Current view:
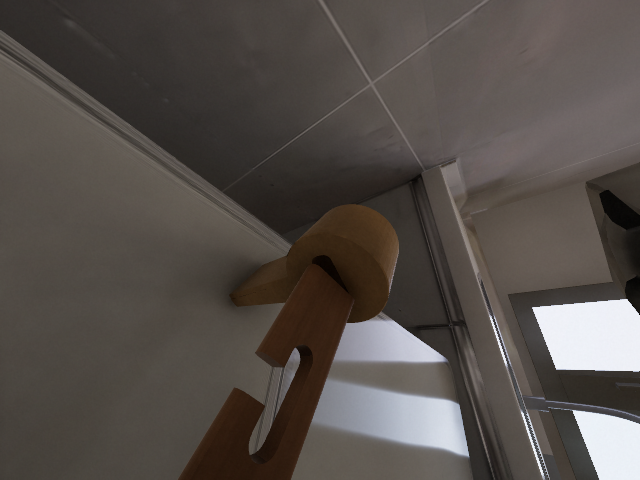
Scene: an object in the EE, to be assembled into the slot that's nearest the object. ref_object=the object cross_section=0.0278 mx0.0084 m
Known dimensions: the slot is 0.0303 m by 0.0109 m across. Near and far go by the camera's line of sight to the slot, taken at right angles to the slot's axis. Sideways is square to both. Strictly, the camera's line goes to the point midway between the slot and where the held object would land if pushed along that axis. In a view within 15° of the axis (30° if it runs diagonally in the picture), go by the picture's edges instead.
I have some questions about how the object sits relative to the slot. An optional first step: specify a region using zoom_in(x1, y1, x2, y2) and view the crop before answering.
zoom_in(100, 140, 440, 480)
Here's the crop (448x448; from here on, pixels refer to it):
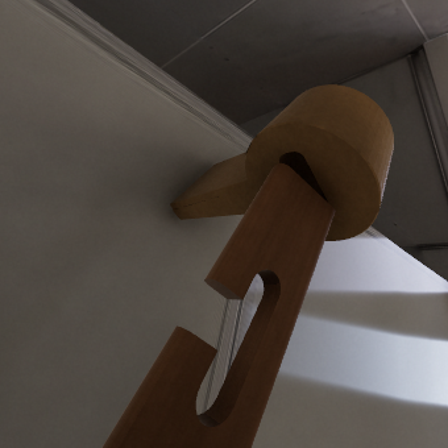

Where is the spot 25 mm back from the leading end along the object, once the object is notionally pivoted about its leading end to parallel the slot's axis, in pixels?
[272, 244]

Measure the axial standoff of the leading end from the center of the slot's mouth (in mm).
3.8

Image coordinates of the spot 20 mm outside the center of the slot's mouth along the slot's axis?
[283, 226]

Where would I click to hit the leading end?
[304, 190]

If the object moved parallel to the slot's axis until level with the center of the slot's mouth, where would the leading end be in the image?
[308, 184]

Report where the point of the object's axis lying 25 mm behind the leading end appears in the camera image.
[273, 255]

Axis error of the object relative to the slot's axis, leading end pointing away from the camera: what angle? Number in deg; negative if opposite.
-11

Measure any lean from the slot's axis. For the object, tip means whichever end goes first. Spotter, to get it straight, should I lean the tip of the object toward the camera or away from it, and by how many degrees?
Away from the camera, 11°

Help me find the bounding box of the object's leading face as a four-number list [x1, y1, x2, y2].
[273, 163, 335, 215]

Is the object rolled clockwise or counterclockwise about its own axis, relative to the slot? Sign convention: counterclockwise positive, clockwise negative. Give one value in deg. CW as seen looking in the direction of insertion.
+14

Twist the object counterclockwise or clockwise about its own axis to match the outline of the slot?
Clockwise

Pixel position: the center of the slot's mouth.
[306, 187]
